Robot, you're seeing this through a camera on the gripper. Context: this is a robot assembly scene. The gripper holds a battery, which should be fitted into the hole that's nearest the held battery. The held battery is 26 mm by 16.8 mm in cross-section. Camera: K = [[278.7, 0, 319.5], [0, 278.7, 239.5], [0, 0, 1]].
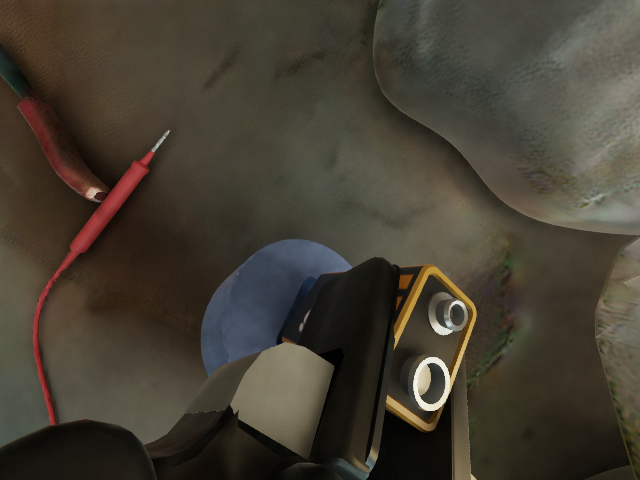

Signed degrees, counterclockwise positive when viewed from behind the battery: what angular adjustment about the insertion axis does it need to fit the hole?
+2.3

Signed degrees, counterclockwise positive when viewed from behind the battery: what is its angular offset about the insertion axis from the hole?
-2.3

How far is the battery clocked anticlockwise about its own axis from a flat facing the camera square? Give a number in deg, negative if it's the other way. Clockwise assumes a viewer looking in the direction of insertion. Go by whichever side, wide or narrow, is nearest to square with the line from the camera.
-21.1

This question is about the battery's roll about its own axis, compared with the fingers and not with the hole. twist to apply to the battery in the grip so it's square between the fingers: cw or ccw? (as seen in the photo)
cw

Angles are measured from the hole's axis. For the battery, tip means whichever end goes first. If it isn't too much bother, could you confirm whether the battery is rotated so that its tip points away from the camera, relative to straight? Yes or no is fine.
Yes

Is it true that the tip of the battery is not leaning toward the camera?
Yes

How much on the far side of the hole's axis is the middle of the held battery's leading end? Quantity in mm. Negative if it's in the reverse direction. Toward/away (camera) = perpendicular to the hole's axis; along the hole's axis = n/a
0

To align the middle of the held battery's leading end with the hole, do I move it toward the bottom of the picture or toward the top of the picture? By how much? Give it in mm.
0 mm

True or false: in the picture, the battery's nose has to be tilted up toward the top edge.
False

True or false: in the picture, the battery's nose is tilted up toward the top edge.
True

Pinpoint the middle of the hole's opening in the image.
(313, 320)

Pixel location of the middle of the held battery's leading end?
(320, 317)

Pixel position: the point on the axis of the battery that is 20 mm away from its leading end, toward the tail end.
(355, 325)

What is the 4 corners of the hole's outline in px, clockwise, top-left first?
(307, 272), (345, 300), (320, 375), (272, 346)

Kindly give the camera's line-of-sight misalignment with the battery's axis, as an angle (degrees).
26.7

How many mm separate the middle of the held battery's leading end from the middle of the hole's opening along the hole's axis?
5 mm

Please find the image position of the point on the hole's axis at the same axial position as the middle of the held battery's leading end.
(322, 318)

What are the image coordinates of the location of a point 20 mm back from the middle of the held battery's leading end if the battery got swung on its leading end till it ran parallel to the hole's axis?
(362, 304)

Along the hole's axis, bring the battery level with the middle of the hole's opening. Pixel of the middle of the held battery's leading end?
(312, 320)

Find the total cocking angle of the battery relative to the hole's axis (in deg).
17.1
